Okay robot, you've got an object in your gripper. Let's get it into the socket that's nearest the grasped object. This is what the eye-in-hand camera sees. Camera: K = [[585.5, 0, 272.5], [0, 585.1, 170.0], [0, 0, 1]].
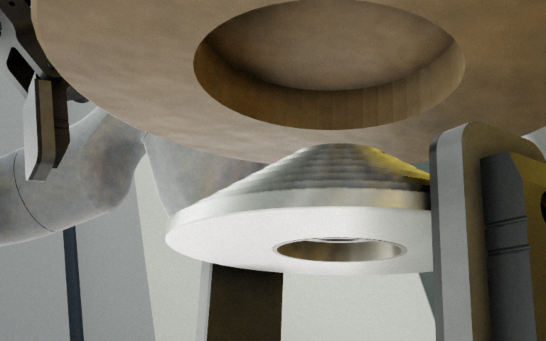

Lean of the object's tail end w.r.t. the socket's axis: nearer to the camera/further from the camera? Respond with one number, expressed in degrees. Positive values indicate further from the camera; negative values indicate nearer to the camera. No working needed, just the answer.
1
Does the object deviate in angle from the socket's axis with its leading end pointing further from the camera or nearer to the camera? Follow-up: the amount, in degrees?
nearer, 1°
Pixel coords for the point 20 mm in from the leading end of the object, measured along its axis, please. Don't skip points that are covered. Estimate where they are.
(338, 247)
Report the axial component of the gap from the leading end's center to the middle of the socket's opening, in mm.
19.5 mm
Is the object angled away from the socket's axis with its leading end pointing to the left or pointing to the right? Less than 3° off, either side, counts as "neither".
neither
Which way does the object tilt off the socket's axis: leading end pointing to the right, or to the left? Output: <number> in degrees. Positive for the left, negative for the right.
1
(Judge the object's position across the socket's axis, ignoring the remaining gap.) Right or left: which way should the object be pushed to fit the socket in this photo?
It should be pushed to the left.
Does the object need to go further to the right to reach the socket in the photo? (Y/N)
N
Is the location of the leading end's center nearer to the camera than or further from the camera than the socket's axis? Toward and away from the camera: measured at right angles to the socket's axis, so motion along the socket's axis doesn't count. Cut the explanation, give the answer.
further
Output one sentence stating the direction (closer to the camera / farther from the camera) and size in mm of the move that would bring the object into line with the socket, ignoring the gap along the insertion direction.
Move it 3.2 mm closer to the camera.
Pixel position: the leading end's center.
(338, 160)
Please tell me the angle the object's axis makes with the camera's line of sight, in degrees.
71°
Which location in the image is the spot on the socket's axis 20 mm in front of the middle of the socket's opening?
(324, 157)
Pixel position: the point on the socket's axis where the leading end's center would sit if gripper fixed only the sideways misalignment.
(324, 155)
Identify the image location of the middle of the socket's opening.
(326, 78)
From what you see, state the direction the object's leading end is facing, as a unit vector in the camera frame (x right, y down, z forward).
[0.03, -0.95, 0.31]
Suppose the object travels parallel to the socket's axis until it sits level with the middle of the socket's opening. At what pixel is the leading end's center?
(339, 84)
